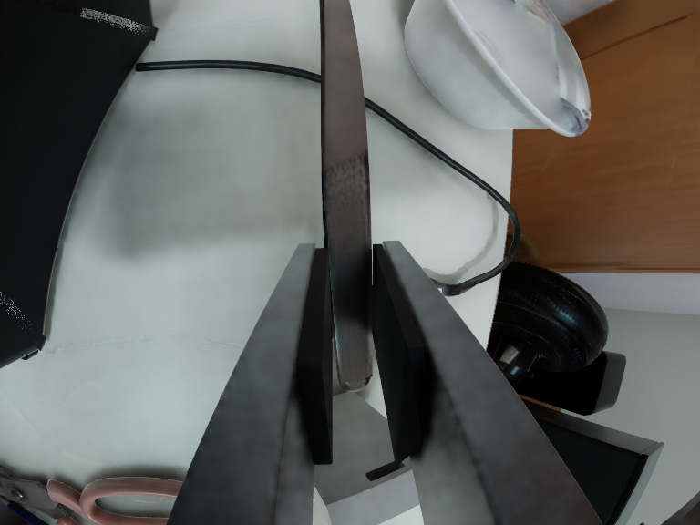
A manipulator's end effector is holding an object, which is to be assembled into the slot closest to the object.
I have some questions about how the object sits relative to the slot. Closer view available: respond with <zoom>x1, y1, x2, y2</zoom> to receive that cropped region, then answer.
<zoom>220, 260, 470, 510</zoom>
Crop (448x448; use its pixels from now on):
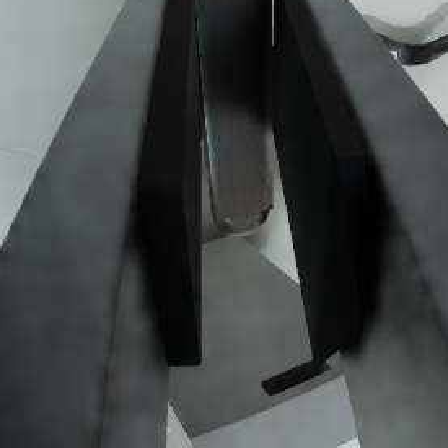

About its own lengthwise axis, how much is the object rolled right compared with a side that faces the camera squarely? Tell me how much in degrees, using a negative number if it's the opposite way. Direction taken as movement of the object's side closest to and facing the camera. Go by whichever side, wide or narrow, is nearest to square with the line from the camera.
+15

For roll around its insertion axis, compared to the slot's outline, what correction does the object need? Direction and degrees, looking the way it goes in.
Counterclockwise 8°

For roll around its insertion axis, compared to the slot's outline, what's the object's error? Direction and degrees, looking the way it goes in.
Clockwise 8°

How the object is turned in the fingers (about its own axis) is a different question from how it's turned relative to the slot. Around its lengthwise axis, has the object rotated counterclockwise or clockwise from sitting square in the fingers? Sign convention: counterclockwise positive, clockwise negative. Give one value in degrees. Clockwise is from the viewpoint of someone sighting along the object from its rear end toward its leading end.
+14

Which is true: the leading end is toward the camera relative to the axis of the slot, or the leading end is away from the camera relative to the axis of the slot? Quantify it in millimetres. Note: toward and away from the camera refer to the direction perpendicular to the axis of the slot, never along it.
3 mm away

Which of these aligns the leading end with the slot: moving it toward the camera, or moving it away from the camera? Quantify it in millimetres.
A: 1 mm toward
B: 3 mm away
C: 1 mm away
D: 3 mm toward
D

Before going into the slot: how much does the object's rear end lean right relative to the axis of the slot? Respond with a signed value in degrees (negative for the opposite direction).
+4

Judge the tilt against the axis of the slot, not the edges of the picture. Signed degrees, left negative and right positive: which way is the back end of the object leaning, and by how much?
+4°

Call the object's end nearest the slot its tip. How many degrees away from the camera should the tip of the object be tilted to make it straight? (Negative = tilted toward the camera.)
-9°

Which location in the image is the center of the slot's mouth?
[295, 376]

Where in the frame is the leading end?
[243, 235]

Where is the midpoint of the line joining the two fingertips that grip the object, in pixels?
[233, 53]

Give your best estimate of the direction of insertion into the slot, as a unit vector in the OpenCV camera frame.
[0.15, 0.99, 0.05]

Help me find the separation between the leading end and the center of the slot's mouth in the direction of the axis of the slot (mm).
29

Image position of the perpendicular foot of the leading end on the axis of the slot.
[276, 239]

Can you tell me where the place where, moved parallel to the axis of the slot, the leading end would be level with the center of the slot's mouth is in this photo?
[266, 370]
